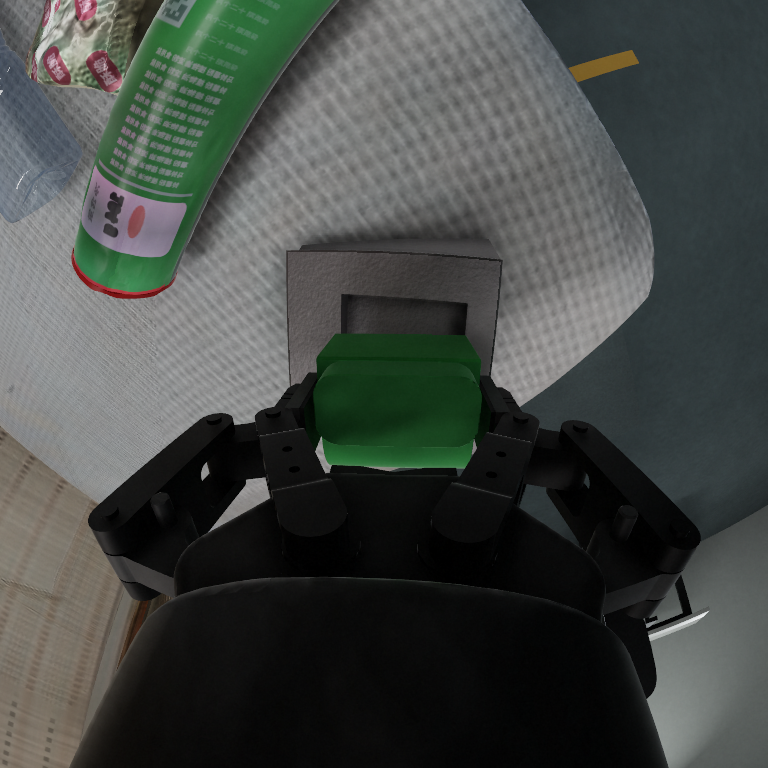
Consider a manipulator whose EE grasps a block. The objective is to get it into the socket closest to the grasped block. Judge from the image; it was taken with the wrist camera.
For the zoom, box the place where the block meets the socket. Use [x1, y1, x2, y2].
[210, 260, 520, 570]
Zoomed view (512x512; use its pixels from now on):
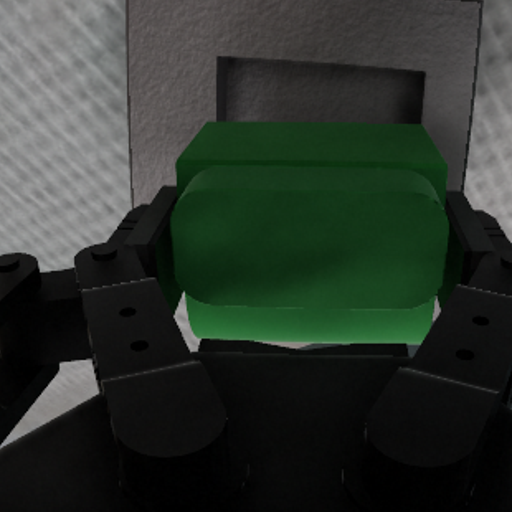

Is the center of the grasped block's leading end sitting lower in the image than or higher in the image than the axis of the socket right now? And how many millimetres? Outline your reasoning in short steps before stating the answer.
Leading end at (313, 219), socket at (313, 160)
Gap along the axis ≈ 11.7 mm
Pushed straight in, it lands at (320, 206)
Its miss has a component of 45.1 px down in the image
Scale that way ≈ 3.12 px/mm
Offset = 45.1 / 3.12 = 14.5 mm
Final answer: lower, 14.5 mm

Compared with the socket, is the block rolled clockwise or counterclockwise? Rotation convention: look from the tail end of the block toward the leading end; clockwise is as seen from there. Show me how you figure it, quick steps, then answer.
Across its leading end, its midline runs from (210, 217) to (416, 221)
Matched to the socket, that would run from (210, 214) to (416, 225)
So it's rolled about 2° counterclockwise
Final answer: counterclockwise

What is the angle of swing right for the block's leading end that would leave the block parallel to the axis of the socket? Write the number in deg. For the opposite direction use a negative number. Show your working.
Leading end at (313, 219)
50 mm back along its center line: (308, 305)
If it were straight, that would be at (267, 299)
The difference has a component of 40.2 px right
At about 4.47 px/mm, that's 40.2 / 4.47 = 9.0 mm
Its tail end leans asin(9.0 / 50) = 10° that way, so its leading end points left
Final answer: 10

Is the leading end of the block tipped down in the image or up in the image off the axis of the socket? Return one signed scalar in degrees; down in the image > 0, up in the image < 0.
-1

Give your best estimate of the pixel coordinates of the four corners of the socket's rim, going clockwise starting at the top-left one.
(216, 56), (425, 71), (406, 263), (216, 238)

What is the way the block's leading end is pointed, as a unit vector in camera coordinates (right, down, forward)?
[0.06, -0.35, 0.93]

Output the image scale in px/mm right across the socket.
3.3

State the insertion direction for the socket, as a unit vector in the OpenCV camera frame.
[0.24, -0.33, 0.91]

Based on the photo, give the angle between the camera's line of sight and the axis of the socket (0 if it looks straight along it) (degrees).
19°
